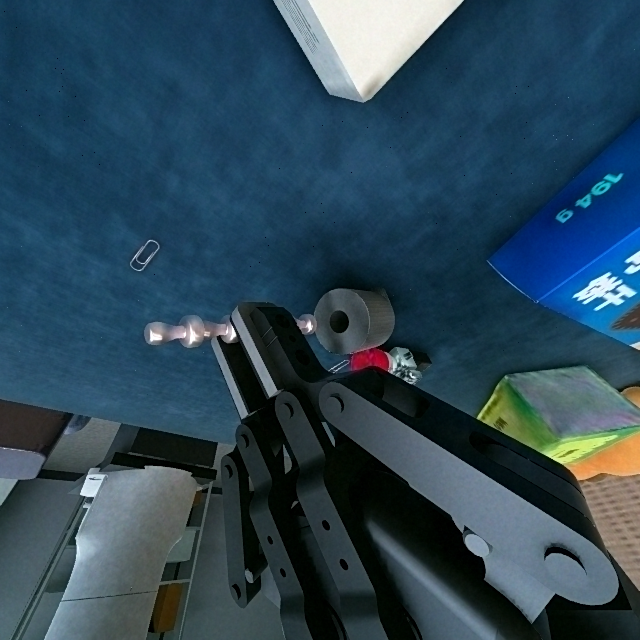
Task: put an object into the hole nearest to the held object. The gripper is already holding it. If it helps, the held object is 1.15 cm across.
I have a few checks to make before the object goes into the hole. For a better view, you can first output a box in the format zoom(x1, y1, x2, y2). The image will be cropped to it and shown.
zoom(280, 280, 380, 380)
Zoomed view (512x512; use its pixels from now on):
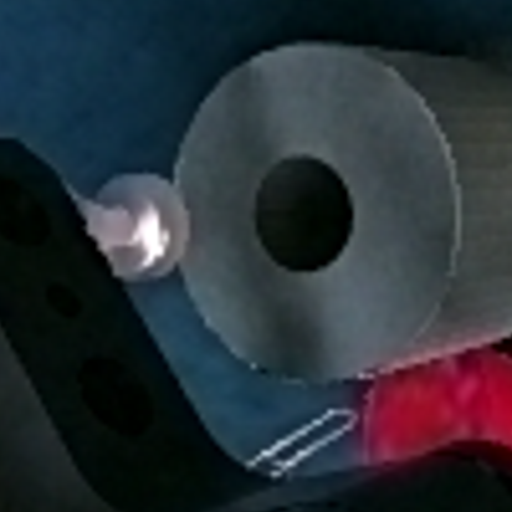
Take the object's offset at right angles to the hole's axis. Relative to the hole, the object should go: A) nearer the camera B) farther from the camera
A
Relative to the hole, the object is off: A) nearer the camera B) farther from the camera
B
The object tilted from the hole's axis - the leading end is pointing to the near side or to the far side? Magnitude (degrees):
0°
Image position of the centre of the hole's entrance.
(301, 214)
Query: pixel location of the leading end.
(150, 225)
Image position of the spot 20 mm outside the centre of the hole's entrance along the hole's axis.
(202, 222)
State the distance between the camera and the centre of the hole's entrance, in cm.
15.8 cm
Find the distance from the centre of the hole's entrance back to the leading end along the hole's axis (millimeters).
24.2
